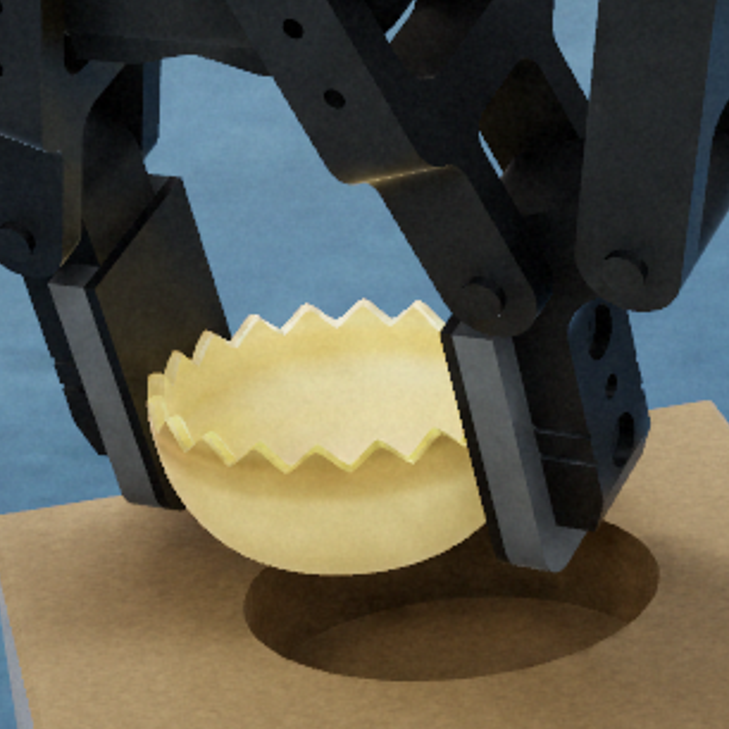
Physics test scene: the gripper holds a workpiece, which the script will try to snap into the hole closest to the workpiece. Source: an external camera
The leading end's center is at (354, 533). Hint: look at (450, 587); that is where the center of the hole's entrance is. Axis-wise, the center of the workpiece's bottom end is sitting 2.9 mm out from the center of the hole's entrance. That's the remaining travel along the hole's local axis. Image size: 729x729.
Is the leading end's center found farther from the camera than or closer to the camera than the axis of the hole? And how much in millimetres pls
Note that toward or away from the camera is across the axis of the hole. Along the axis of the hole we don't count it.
farther, 12 mm
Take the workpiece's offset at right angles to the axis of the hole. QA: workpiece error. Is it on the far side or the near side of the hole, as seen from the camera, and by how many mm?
Far side, 12 mm
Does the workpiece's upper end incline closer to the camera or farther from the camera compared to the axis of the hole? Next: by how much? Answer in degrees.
closer, 1°
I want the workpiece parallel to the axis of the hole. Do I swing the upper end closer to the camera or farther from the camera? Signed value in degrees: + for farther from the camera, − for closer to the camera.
+1
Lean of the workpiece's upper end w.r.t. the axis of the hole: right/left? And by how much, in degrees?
right, 1°
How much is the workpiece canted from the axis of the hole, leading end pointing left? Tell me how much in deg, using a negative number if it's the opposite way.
+1
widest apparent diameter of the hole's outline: 417 px
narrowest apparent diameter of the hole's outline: 175 px
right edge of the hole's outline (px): (658, 566)
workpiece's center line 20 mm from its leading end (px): (341, 381)
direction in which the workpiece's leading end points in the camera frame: [0.09, 0.91, 0.40]
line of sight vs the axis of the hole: 65°
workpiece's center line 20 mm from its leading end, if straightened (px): (337, 380)
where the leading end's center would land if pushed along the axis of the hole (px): (356, 555)
